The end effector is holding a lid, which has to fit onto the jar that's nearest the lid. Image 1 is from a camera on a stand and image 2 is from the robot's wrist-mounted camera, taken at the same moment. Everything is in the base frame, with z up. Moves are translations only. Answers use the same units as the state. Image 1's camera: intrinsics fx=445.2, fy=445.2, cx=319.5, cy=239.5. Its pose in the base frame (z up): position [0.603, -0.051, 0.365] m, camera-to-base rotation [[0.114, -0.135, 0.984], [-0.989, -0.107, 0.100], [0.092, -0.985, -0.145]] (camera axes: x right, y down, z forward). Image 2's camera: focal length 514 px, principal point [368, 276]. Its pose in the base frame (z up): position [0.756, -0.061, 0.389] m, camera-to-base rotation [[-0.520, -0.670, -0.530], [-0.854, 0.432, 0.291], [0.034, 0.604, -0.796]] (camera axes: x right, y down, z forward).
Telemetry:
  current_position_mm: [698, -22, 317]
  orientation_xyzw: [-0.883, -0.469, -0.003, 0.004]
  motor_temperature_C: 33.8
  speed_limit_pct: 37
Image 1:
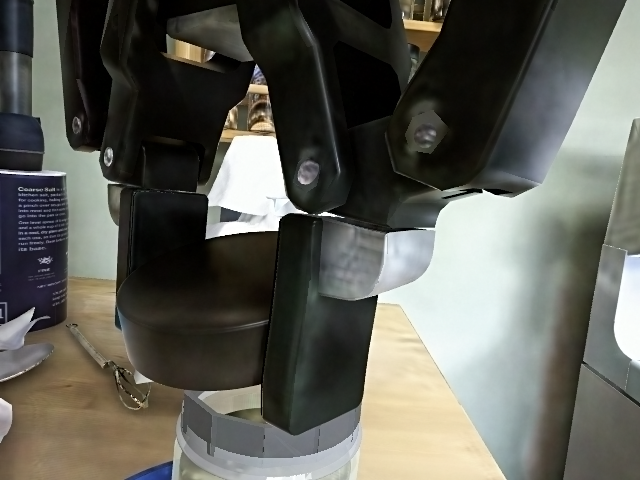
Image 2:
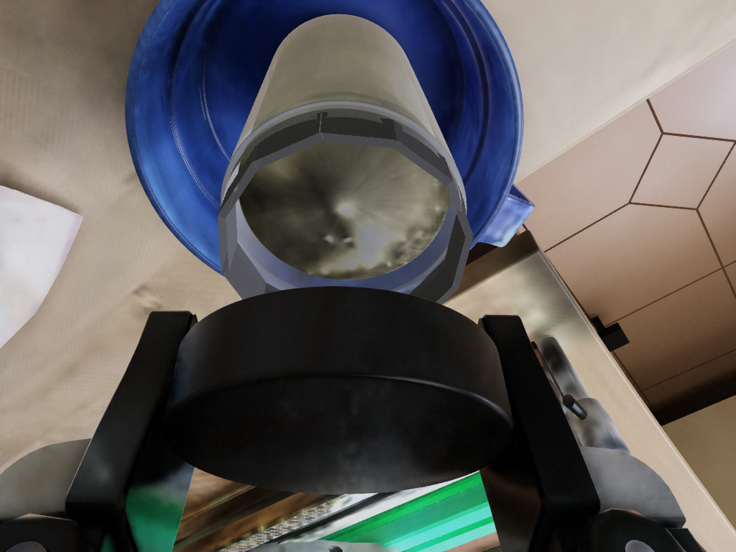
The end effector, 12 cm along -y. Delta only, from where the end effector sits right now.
[0, -120, 0]
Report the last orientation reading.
[-0.883, -0.469, -0.003, 0.004]
